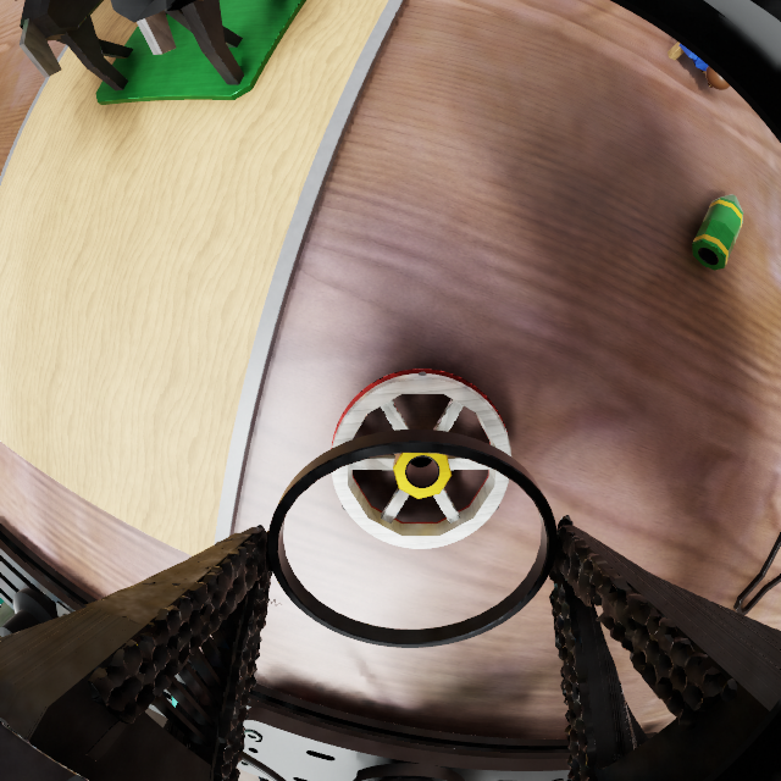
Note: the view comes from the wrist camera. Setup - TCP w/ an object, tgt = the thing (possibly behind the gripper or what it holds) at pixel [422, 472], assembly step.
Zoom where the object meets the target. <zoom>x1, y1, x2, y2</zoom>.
<zoom>180, 310, 600, 730</zoom>
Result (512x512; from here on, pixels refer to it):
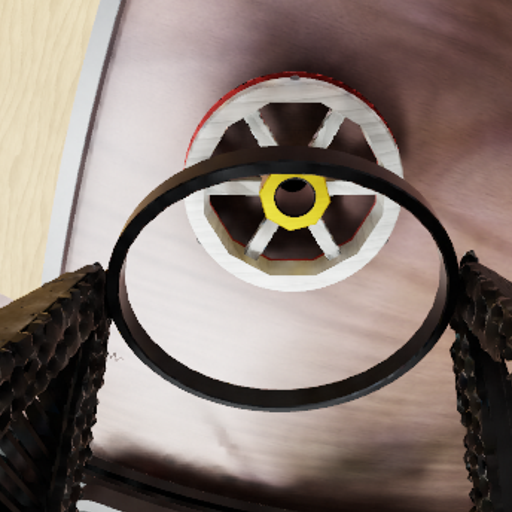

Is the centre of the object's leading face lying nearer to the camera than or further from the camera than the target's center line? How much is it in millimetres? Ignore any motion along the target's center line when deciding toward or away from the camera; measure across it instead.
Further, 9.7 mm

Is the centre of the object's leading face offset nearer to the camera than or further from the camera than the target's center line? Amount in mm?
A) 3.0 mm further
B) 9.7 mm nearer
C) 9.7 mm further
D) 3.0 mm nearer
C

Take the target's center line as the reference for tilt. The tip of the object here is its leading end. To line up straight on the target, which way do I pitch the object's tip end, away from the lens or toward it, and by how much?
Away from the lens, 15°

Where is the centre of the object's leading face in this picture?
[283, 298]

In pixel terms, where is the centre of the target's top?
[295, 198]

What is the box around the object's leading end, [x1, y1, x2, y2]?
[113, 145, 451, 393]

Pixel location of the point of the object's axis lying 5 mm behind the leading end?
[283, 315]

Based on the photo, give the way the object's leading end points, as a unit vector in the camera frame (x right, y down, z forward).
[0.03, -0.34, 0.94]

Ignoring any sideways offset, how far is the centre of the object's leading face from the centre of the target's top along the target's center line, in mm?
39.8 mm

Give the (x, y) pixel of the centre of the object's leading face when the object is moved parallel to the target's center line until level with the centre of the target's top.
[281, 231]
